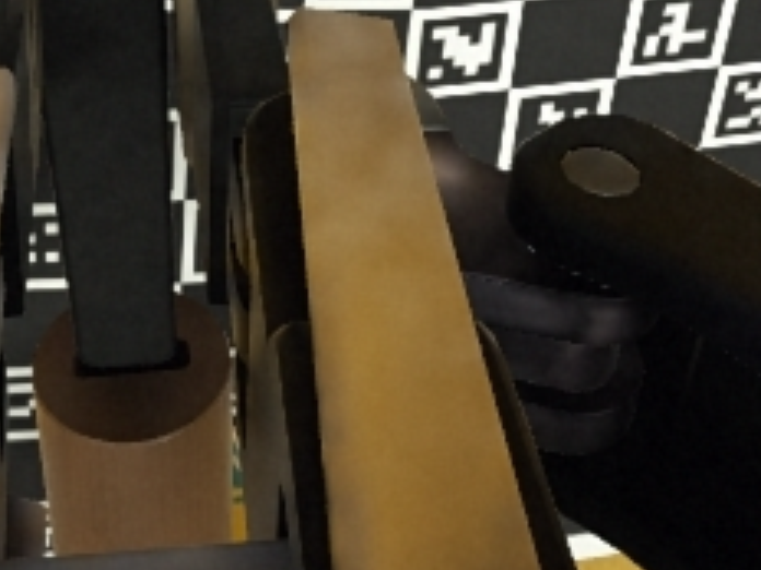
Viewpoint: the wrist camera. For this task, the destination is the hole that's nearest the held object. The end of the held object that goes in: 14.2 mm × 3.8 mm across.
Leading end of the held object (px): x=129, y=358
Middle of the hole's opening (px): x=131, y=358
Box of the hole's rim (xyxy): [73, 338, 191, 379]
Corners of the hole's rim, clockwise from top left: x=73, y=349, x=188, y=338, x=191, y=367, x=73, y=379
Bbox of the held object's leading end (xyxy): [83, 343, 174, 373]
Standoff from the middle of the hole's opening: 3.1 mm
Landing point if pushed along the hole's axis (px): x=130, y=375
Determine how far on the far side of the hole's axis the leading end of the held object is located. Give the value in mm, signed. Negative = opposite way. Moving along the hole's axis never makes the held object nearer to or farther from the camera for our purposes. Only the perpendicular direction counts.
-2.8
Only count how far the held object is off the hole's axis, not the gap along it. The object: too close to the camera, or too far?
Too close
